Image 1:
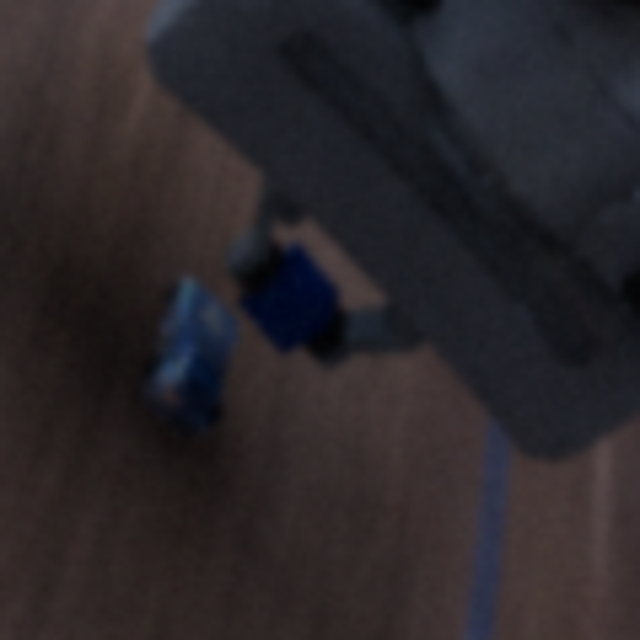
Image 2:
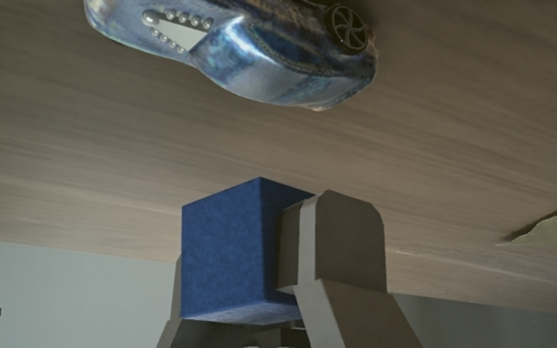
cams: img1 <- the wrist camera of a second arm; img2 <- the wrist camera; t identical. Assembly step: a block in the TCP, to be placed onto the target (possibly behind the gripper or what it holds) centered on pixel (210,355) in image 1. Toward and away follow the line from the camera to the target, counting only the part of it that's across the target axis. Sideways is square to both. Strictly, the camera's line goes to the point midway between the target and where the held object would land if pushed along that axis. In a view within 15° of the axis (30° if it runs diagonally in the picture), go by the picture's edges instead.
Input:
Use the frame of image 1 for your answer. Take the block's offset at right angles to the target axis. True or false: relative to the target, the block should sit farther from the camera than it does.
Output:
False
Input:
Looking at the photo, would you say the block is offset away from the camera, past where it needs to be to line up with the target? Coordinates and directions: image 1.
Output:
Yes
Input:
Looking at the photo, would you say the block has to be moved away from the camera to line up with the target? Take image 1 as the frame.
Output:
No
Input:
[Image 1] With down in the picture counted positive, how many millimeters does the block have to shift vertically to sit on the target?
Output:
0.6 mm
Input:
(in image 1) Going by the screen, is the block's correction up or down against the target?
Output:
The correction is down on the screen.
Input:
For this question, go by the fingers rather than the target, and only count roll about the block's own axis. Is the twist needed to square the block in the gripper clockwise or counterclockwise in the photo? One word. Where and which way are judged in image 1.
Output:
counterclockwise
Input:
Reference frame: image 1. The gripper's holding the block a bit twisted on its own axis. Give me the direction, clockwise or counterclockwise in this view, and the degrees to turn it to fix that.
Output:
Counterclockwise, 9°
